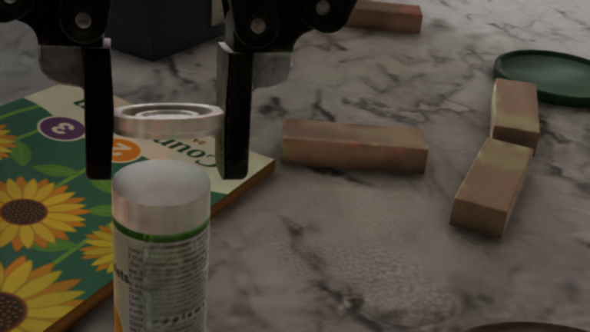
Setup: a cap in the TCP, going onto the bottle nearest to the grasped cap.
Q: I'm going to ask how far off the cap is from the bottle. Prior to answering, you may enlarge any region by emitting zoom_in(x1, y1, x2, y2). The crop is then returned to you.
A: zoom_in(50, 50, 270, 270)
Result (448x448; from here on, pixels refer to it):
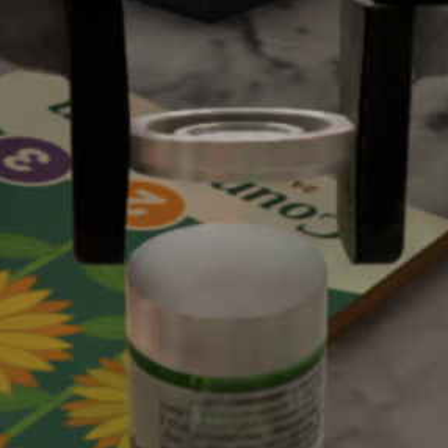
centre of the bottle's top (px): [227, 268]
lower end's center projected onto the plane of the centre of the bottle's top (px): [238, 259]
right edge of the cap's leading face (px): [352, 162]
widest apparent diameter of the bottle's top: 204 px
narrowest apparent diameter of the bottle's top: 98 px

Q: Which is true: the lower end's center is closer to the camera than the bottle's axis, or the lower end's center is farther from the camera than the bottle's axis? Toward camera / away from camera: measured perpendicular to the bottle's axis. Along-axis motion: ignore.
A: farther

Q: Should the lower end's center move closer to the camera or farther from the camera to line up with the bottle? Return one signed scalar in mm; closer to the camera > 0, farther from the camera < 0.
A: 2.5

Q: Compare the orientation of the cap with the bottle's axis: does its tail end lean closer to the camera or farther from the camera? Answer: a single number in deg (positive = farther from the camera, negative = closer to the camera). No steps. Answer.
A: 16

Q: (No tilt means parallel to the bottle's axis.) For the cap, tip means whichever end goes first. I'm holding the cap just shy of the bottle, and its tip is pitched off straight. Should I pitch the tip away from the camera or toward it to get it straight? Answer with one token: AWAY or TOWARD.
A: AWAY

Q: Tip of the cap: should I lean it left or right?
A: Left.

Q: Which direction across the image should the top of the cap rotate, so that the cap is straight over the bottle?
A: Right
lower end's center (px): [240, 164]
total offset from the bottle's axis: 2.9 mm
